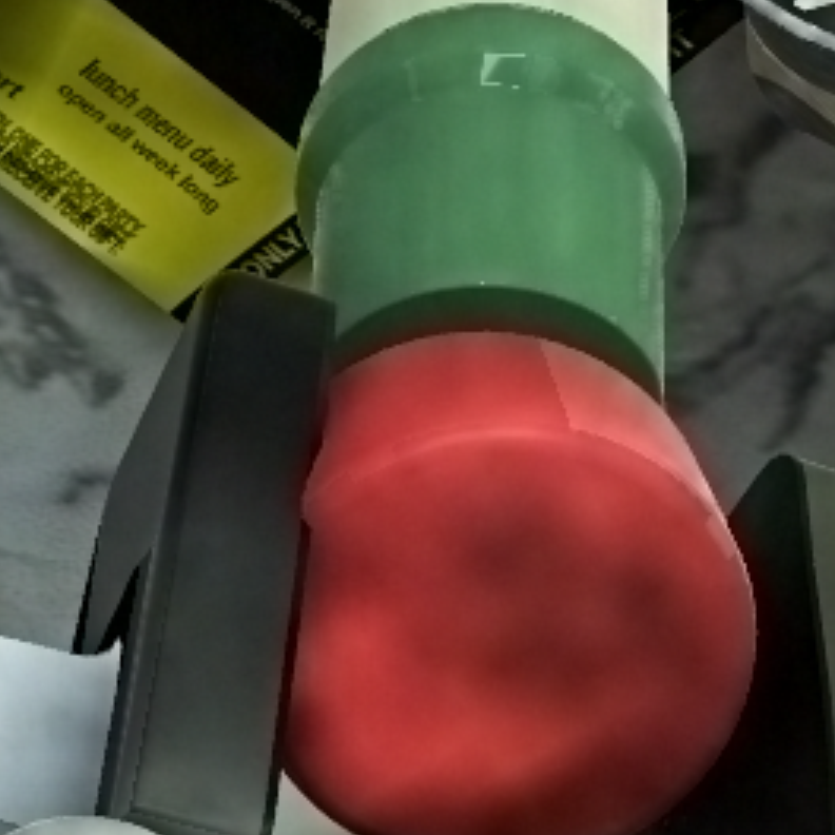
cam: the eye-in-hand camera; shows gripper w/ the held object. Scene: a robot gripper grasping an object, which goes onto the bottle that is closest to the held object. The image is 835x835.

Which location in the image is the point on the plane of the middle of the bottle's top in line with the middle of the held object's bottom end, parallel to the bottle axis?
[478, 412]

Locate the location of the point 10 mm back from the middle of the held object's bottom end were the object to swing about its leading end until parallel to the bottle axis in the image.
[475, 698]

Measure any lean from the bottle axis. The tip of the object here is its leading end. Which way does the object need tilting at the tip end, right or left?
Right

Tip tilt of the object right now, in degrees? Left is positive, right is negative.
+6°

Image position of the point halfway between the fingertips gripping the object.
[493, 482]

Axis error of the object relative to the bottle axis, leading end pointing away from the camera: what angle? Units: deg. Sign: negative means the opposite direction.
25

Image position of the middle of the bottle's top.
[484, 415]

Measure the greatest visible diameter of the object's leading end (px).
474

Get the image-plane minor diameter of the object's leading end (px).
422

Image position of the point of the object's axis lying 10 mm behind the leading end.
[497, 634]

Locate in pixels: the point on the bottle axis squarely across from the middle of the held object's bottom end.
[482, 553]

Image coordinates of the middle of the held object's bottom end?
[477, 550]
